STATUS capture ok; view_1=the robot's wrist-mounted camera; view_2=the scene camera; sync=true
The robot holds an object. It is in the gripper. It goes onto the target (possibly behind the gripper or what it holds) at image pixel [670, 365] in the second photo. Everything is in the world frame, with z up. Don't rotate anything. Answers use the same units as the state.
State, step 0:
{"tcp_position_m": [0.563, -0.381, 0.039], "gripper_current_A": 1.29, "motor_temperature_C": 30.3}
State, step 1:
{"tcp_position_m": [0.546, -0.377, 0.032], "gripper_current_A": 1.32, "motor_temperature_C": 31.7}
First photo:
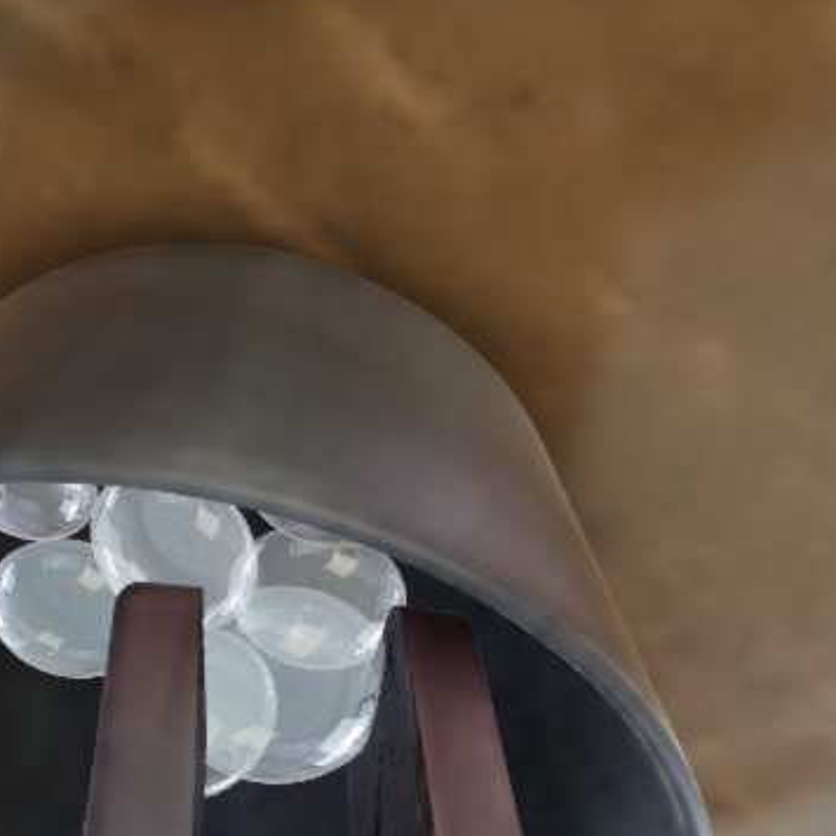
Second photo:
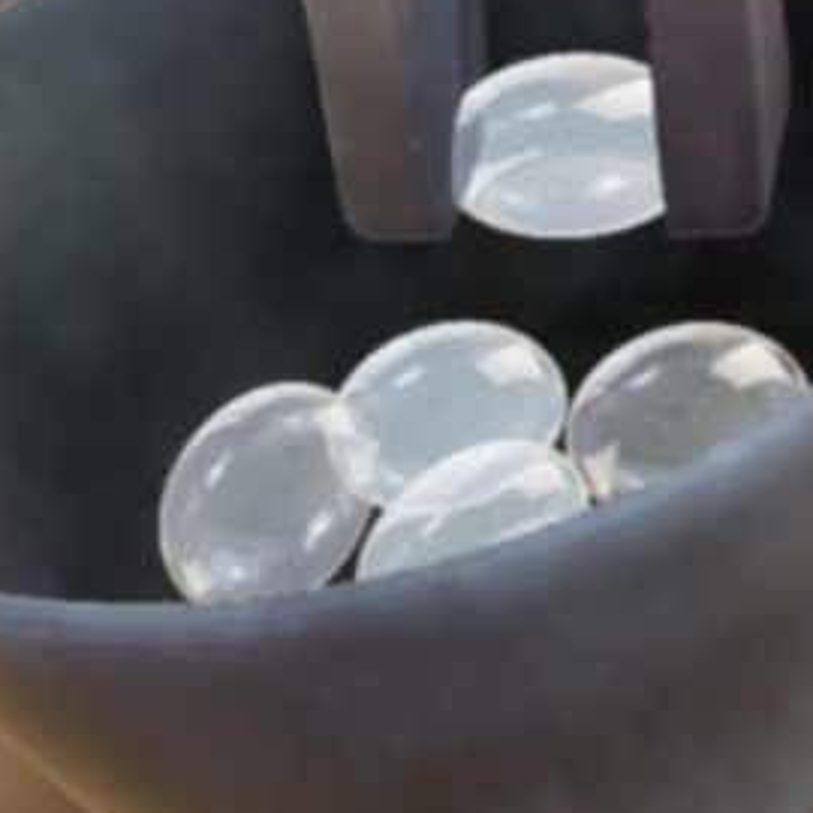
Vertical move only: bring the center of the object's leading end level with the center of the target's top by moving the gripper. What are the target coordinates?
[0.546, -0.377, 0.015]
